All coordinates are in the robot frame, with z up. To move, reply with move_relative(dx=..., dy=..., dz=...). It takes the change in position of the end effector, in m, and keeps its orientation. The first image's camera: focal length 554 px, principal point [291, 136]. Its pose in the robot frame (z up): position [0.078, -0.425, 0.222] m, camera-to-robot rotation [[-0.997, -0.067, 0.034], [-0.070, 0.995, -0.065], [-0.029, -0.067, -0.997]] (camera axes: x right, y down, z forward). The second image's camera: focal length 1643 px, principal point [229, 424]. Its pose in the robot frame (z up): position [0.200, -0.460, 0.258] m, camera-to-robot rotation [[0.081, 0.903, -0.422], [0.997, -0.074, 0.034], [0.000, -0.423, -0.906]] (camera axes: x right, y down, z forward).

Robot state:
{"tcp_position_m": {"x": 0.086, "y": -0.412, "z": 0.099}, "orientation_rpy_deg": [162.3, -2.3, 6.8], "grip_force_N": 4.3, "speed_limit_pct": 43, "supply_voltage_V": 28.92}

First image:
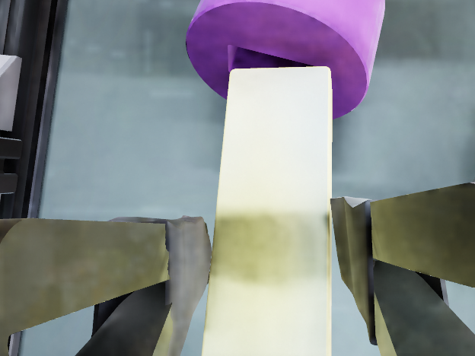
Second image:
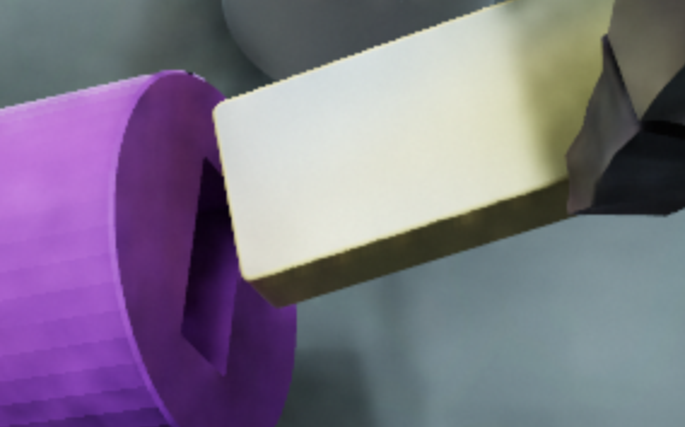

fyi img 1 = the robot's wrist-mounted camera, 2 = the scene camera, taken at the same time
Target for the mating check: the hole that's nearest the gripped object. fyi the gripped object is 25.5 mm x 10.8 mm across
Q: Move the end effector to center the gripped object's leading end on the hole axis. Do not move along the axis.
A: move_relative(dx=0.004, dy=0.002, dz=-0.006)
